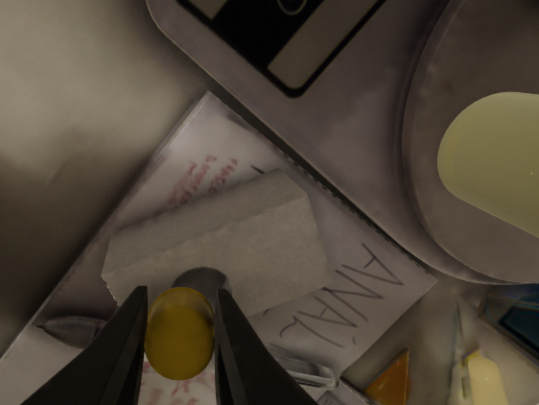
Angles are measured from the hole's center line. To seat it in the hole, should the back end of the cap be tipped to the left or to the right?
right
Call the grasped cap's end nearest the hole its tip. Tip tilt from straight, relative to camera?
25° away from the camera.
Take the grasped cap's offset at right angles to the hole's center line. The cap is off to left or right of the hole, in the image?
Left
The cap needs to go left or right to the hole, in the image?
Right
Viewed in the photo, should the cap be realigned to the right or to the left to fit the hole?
Right
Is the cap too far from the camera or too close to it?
Too close to the camera, by 1.8 mm.
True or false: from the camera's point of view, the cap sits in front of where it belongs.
True
